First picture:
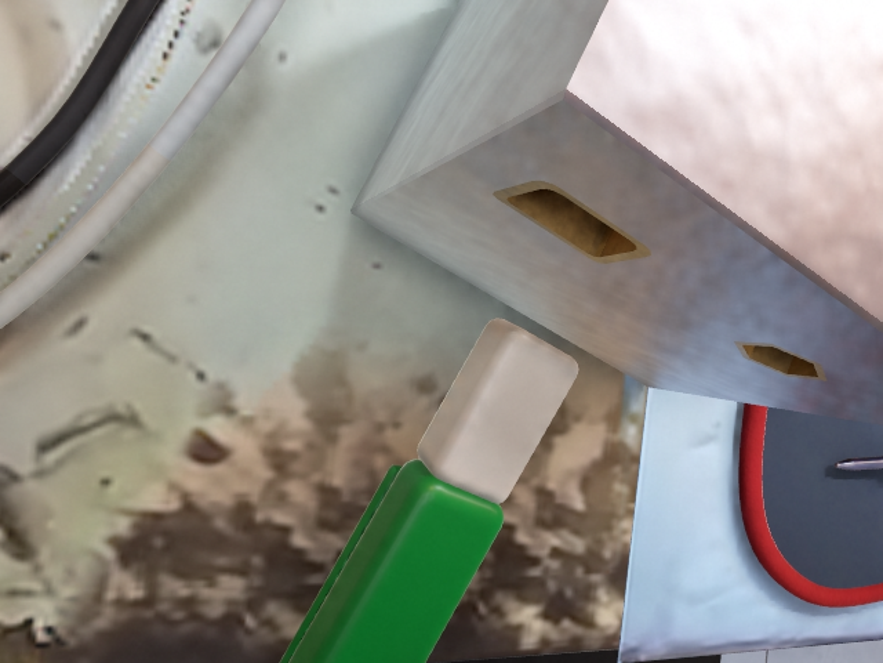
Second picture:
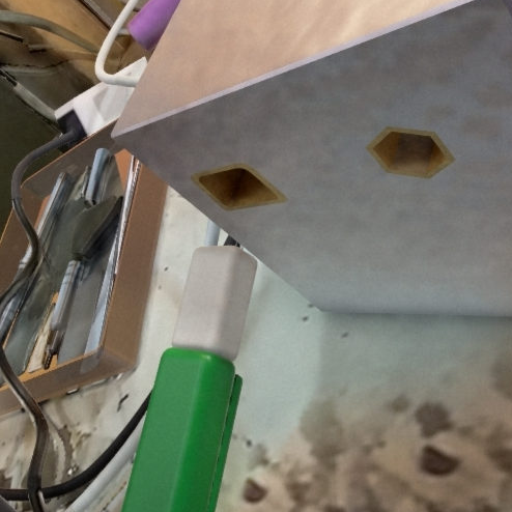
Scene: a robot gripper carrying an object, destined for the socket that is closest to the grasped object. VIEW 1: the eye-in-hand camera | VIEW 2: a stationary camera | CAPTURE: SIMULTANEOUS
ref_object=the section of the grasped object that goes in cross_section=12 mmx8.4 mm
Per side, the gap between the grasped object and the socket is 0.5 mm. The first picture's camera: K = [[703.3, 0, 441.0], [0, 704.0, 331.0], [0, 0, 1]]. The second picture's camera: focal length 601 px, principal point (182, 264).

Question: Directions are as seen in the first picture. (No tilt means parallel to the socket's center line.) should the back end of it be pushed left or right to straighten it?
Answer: right
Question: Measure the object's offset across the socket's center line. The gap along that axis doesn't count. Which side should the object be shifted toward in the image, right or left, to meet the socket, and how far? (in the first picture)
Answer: Left, 2 mm
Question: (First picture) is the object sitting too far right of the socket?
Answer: yes
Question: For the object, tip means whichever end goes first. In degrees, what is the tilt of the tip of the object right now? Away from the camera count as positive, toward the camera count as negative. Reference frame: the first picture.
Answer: -10°
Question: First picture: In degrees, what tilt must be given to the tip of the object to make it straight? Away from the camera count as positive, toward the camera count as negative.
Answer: +10°
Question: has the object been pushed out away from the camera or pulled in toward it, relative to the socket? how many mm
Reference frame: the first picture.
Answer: pushed out away from the camera, 2 mm
